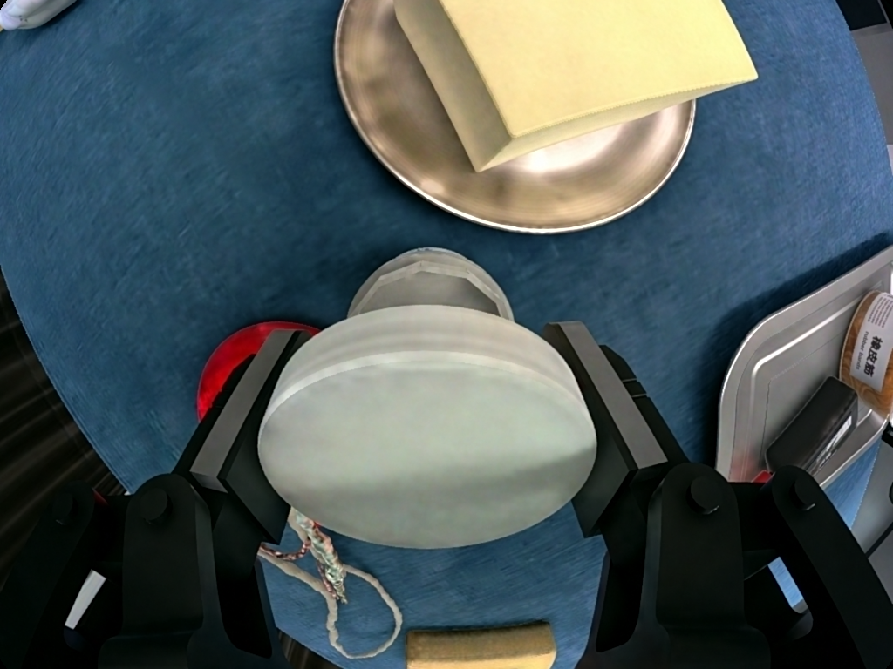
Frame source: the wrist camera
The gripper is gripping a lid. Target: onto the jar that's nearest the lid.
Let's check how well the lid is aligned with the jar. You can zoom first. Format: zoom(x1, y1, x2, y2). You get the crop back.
zoom(140, 169, 640, 669)
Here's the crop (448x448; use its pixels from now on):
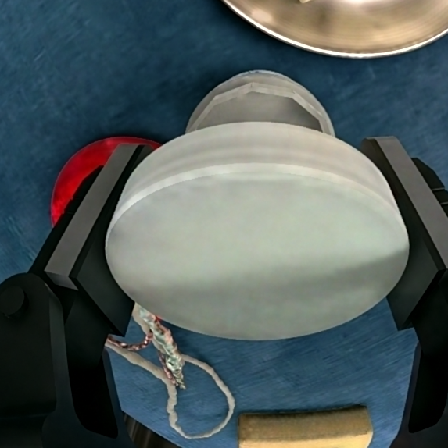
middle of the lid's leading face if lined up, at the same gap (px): [258, 236]
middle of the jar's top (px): [259, 164]
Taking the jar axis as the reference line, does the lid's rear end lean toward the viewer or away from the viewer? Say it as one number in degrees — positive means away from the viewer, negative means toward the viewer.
19
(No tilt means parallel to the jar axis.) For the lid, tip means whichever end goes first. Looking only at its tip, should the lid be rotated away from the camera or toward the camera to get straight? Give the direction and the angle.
Away from the camera, 19°
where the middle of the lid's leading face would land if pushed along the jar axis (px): [258, 165]
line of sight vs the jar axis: 21°
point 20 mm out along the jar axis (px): [258, 194]
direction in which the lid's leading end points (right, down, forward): [-0.04, -0.60, 0.80]
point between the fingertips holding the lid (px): [257, 179]
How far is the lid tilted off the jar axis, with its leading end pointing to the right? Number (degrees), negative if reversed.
-1
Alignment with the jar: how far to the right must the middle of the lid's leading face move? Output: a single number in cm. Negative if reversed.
0.02
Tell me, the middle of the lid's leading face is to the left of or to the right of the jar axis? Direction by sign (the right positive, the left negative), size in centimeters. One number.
-0.02
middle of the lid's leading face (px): [257, 238]
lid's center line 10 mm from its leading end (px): [257, 283]
